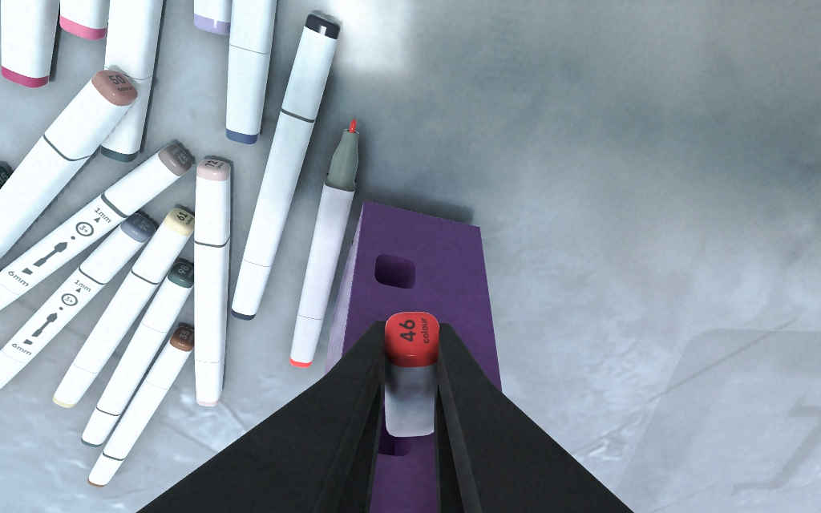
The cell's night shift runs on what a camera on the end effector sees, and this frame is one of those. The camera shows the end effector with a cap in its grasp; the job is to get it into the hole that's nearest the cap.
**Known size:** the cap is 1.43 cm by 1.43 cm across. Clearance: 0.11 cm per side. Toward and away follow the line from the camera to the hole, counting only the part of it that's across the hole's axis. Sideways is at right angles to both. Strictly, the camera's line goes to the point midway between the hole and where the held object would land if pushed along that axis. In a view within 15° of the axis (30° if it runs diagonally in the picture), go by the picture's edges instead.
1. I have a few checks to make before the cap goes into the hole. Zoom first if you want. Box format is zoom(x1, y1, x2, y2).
zoom(310, 293, 530, 513)
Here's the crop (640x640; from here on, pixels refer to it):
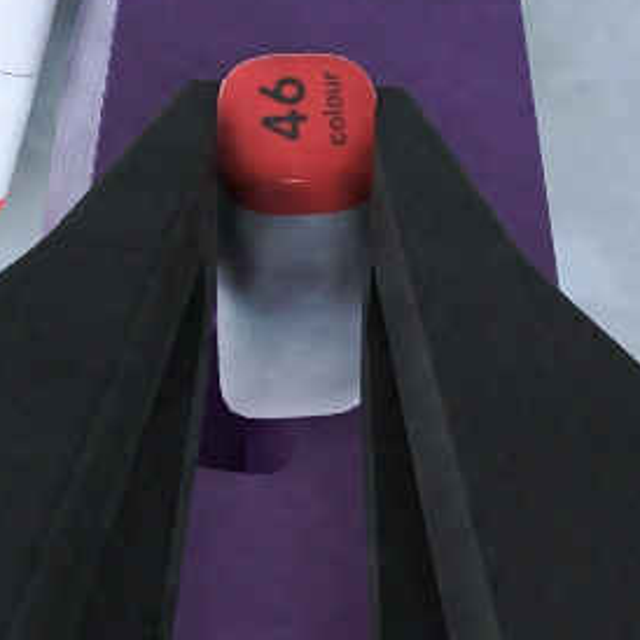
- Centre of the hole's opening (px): (222, 388)
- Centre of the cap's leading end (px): (291, 347)
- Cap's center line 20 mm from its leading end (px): (294, 232)
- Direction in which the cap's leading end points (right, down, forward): [-0.02, 0.73, 0.68]
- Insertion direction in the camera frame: [-0.27, 0.68, 0.68]
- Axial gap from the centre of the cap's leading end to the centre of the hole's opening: 10 mm
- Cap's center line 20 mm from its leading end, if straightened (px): (352, 245)
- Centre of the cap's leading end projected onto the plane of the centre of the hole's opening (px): (264, 392)

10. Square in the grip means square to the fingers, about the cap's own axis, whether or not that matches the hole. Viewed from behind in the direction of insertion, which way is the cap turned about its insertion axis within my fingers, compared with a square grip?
Anticlockwise

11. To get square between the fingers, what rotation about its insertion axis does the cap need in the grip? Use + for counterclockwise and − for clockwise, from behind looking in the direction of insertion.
-6.4°

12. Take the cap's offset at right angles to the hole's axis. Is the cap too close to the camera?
No.

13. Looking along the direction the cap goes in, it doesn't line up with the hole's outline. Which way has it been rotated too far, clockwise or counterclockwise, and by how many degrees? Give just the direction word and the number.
counterclockwise 4.6

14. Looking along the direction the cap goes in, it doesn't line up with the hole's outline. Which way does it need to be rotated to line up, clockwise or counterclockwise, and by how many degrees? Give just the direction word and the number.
clockwise 4.6

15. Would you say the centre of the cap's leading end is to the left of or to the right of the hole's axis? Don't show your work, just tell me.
Right

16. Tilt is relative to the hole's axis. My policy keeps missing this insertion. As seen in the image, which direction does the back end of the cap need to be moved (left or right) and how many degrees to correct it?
Right, 14.2 degrees

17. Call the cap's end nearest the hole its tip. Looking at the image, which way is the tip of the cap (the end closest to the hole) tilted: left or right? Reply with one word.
right
